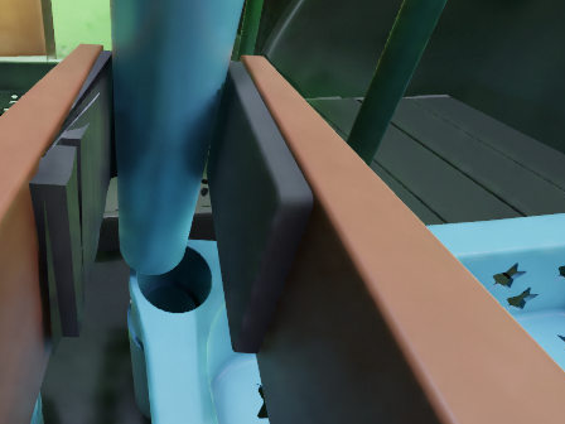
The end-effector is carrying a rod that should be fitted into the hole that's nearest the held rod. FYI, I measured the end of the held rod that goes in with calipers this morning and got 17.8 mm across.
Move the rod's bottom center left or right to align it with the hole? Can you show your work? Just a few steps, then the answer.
Bottom at [152, 244], hole at [174, 274]
Gap along the axis ≈ 3.3 mm
Pushed straight in, it lands at [151, 252]
Its miss has a component of 24.8 px left
Scale that way ≈ 3.77 px/mm
Offset = 24.8 / 3.77 = 6.6 mm
So: Right
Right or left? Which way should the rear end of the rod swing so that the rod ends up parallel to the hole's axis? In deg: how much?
Left, 1°
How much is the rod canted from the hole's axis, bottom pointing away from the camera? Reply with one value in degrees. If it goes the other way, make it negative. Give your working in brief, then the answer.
If it were straight, the rod would be seen about 38° from end-on
It's seen about 31° from end-on
Its rear end leans 38 - 31 = 7° toward the camera, so its bottom points away from the camera
So: 7
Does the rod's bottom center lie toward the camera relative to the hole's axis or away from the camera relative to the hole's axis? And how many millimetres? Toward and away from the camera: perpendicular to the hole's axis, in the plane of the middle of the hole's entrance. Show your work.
Bottom at [152, 244], hole at [174, 274]
Gap along the axis ≈ 3.3 mm
Pushed straight in, it lands at [151, 252]
Its miss has a component of 18.1 px away from the camera
Scale that way ≈ 3.35 px/mm
Offset = 18.1 / 3.35 = 5.4 mm
So: Away, 5.4 mm
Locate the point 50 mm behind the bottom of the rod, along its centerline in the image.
[167, 90]
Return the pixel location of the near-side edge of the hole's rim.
[171, 312]
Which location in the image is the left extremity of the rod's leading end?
[120, 240]
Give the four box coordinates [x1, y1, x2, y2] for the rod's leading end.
[119, 216, 185, 277]
